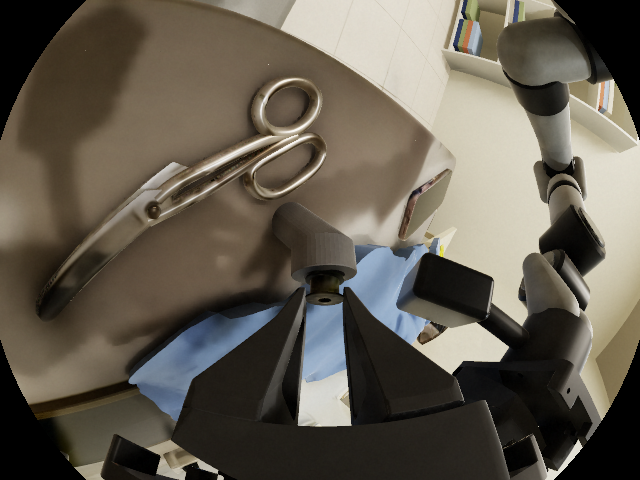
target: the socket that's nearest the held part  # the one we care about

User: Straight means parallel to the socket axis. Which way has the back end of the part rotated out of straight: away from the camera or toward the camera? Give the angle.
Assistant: Toward the camera, 7°

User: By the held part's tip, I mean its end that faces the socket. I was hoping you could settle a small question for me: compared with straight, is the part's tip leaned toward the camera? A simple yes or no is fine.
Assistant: No

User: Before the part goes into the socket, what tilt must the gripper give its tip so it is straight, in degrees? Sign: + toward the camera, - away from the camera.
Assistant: +7°

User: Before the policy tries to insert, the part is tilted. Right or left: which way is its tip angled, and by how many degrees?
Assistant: Right, 3 degrees

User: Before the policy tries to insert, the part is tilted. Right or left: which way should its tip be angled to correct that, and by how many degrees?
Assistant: Left, 3 degrees

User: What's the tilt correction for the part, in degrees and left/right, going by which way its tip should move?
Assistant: 3° left
